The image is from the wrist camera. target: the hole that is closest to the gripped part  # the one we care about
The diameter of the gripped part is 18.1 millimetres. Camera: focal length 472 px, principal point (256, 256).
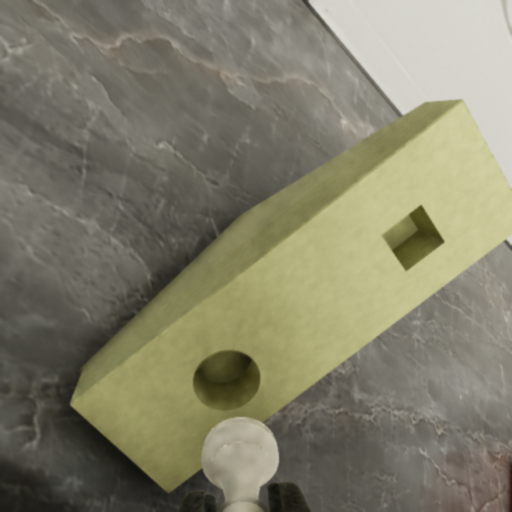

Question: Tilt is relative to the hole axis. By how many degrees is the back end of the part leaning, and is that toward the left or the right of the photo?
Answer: 5°, toward the left.

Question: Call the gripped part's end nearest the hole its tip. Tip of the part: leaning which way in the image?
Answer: Right

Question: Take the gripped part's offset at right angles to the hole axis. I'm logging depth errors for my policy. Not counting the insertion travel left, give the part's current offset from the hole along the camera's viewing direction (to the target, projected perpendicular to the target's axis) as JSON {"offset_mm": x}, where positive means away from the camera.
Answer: {"offset_mm": -2.0}
